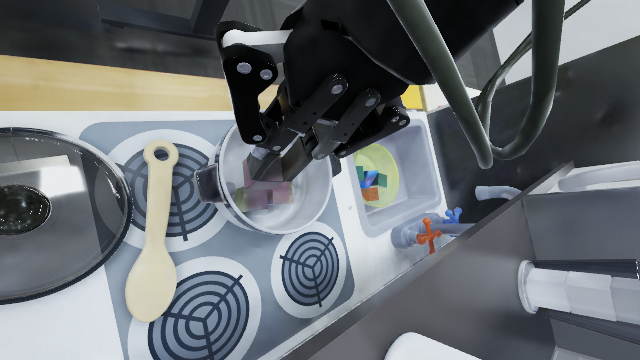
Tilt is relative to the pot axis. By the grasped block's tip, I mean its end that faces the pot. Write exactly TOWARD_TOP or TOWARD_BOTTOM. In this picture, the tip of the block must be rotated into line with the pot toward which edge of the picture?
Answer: TOWARD_TOP
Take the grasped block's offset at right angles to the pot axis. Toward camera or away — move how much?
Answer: 32.3 mm away from the camera.
